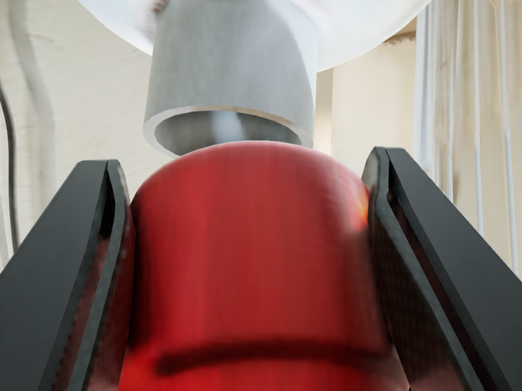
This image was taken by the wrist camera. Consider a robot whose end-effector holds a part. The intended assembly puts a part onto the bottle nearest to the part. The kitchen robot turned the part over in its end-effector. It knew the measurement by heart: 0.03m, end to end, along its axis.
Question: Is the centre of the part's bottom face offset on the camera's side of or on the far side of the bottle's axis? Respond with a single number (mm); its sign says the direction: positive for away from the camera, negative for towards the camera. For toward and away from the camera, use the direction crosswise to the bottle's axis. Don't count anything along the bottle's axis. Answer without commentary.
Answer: -6.3
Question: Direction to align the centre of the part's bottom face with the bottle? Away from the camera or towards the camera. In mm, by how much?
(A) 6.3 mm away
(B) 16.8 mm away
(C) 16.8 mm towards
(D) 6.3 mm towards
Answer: A
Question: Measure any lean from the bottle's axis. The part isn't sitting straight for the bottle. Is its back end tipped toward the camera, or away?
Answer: Toward
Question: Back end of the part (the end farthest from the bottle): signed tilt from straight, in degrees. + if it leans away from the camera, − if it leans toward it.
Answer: -20.4°
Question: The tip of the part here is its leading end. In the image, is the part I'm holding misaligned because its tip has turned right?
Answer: No
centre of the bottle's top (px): [228, 142]
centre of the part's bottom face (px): [251, 214]
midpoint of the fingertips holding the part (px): [251, 205]
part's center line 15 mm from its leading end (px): [257, 333]
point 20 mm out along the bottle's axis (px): [215, 294]
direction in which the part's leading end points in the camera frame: [-0.05, -0.80, 0.60]
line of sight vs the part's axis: 54.7°
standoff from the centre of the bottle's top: 11.2 mm
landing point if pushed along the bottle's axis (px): [257, 125]
